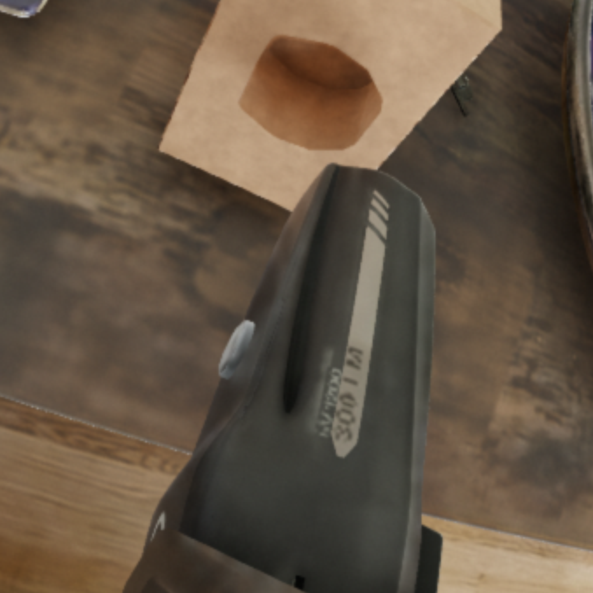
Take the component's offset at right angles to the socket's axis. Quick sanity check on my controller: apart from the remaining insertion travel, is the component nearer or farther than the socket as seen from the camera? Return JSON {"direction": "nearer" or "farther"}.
{"direction": "farther"}
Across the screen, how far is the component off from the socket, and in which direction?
16.7 mm to the right
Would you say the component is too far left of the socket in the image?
No
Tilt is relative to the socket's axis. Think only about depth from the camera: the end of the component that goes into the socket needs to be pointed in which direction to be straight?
Toward the camera
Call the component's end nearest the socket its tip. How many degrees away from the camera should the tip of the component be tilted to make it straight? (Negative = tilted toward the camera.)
-6°
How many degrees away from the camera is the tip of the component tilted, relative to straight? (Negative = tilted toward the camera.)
6°
